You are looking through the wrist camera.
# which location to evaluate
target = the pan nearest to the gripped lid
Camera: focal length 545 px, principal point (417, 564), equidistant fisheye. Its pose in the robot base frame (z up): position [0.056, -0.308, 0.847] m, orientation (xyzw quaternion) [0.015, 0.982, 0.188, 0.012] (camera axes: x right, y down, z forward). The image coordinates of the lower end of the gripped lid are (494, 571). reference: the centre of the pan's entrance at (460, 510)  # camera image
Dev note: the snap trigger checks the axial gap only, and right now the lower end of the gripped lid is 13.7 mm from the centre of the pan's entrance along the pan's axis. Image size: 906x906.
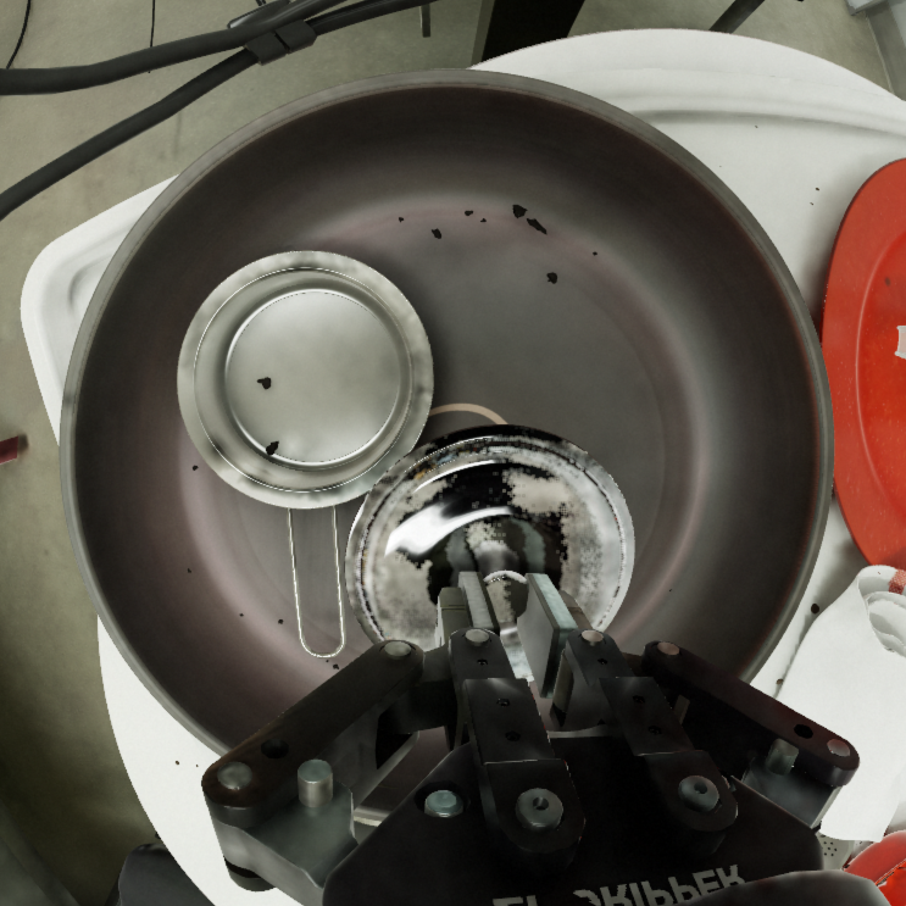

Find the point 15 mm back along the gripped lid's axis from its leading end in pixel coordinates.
(502, 594)
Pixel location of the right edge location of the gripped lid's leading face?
(633, 533)
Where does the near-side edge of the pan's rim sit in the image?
(335, 98)
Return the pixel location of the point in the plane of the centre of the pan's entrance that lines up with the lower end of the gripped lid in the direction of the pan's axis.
(490, 556)
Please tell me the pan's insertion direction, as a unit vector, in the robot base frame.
[0.00, 0.00, -1.00]
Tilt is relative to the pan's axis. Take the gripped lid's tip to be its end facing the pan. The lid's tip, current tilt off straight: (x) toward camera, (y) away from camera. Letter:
x
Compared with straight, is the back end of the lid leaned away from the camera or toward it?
Away from the camera
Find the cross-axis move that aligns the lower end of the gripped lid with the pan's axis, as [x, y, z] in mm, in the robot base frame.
[10.2, -17.0, 0.0]
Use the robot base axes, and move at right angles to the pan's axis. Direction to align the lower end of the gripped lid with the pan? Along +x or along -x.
+x
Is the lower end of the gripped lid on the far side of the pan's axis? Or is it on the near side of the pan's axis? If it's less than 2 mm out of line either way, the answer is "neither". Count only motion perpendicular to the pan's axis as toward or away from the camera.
far side
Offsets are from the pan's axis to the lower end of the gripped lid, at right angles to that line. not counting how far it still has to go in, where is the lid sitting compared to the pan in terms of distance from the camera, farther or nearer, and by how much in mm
farther, 19 mm
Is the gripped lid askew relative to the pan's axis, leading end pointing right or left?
left
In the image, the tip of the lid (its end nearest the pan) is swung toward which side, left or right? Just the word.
left
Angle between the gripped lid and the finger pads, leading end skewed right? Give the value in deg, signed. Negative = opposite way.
0
